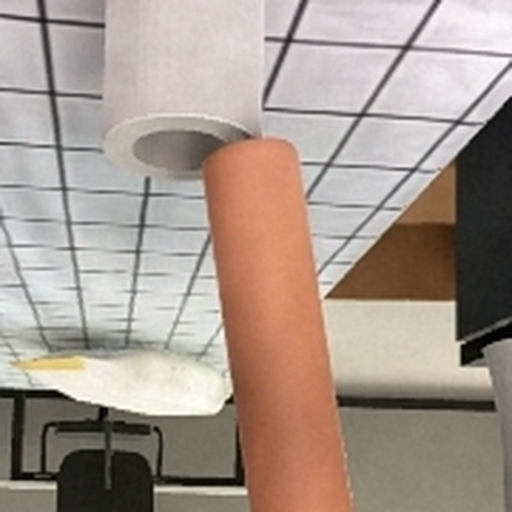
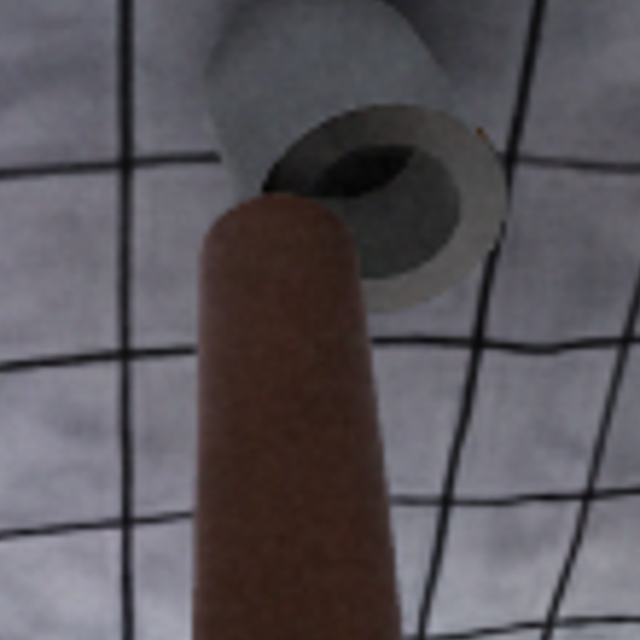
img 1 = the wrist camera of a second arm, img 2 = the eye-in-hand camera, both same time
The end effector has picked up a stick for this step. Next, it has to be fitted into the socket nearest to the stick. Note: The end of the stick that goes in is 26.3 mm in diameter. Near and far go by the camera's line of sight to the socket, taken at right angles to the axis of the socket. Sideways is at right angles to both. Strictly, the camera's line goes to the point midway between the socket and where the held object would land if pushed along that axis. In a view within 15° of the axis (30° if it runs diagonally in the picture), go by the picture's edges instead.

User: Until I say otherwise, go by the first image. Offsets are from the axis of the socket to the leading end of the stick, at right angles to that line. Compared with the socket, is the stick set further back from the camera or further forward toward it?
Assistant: Further forward
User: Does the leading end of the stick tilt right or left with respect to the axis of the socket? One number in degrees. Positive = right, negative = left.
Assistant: -10
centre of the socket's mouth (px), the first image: (181, 151)
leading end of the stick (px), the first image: (248, 155)
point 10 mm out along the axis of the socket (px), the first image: (180, 187)
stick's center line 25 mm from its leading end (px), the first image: (262, 247)
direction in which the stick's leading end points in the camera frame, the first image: [-0.14, -0.99, 0.07]
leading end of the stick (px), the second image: (278, 255)
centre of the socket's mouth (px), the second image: (382, 213)
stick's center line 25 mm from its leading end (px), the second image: (281, 336)
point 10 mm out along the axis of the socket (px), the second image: (396, 242)
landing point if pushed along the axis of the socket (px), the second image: (275, 247)
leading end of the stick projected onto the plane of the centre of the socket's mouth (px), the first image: (248, 145)
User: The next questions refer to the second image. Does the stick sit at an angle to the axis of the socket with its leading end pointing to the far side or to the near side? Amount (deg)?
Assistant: 4° to the far side
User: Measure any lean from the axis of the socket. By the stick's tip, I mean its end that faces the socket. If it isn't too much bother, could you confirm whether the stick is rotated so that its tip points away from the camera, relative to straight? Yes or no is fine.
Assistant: Yes
